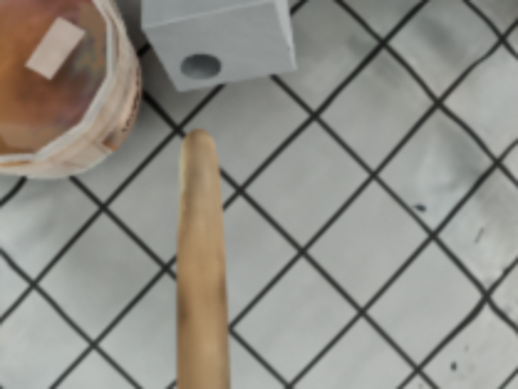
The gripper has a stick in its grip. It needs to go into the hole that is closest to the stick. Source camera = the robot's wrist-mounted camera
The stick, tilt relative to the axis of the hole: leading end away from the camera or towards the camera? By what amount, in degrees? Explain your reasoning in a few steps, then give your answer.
Leading end at (198, 134)
50 mm back along its center line: (201, 272)
If it were straight, that would be at (201, 275)
The difference has a component of 2.1 px towards the camera
At about 1.22 px/mm, that's 2.1 / 1.22 = 1.7 mm
Its tail end leans asin(1.7 / 50) = 2° that way, so its leading end points away from the camera
Answer: Away, 2 deg
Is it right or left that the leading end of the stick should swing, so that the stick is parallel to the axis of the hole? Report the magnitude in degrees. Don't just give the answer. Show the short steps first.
Leading end at (198, 134)
50 mm back along its center line: (201, 272)
If it were straight, that would be at (201, 275)
The difference has a component of 0.4 px right
At about 3.36 px/mm, that's 0.4 / 3.36 = 0.1 mm
Its tail end leans asin(0.1 / 50) = 0° that way
Answer: 0 deg
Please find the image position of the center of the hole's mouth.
(200, 67)
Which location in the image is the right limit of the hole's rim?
(221, 66)
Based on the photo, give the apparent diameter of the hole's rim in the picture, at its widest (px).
41 px
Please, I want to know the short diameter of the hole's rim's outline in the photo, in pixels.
26 px
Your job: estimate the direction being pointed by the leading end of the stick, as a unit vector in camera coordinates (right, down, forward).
[-0.01, -0.94, 0.35]
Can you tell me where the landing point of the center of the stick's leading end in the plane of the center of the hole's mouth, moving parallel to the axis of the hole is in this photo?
(196, 65)
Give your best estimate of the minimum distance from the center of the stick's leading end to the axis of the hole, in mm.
1.7 mm
